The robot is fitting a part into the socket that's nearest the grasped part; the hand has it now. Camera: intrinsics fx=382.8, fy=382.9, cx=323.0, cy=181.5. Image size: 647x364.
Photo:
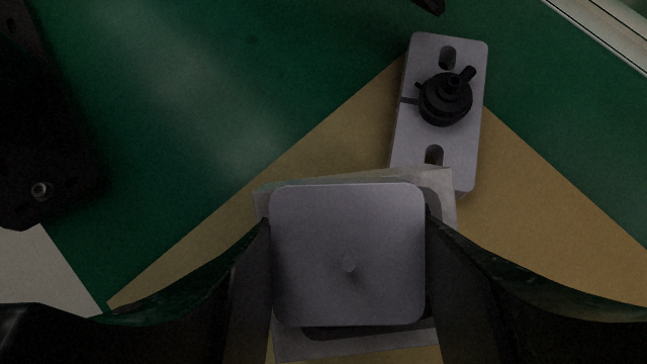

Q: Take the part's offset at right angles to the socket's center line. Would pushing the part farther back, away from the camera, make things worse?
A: No
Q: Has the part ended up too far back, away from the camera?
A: No
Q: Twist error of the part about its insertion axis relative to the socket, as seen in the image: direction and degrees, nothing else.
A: clockwise 5.4°
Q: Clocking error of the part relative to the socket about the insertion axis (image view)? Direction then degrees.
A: CW 5.4 deg
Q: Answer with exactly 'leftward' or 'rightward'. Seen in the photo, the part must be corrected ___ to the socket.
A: rightward
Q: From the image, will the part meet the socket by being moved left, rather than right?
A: No
